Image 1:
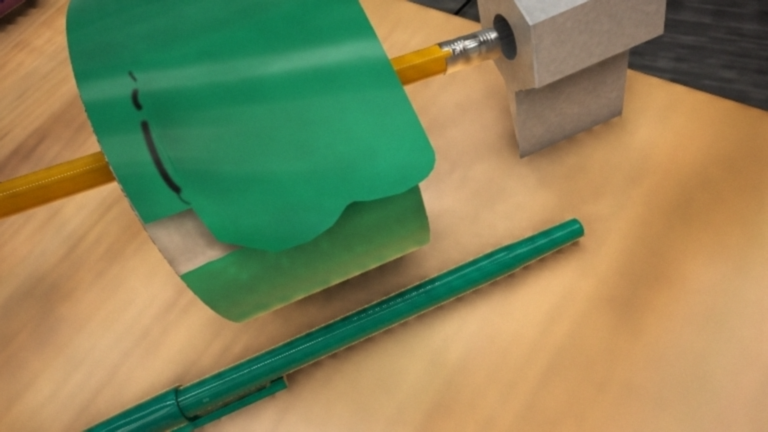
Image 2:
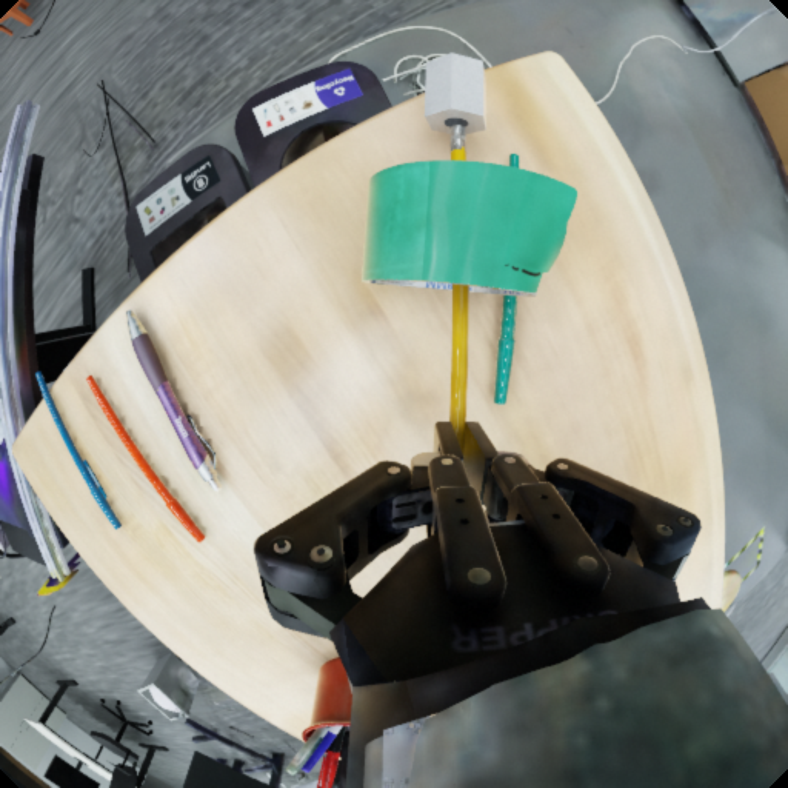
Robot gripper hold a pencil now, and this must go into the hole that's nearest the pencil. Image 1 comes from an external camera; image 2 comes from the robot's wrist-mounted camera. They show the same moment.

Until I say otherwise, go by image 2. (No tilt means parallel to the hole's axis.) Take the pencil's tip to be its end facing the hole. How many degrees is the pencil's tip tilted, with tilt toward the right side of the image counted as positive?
-3°
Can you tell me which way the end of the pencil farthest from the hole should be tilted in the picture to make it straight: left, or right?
Left
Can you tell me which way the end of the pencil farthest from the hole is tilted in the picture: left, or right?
Right
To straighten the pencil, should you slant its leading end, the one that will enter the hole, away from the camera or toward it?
toward
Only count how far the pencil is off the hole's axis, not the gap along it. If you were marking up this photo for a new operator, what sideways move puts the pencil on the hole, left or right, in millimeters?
Left, 0.7 mm
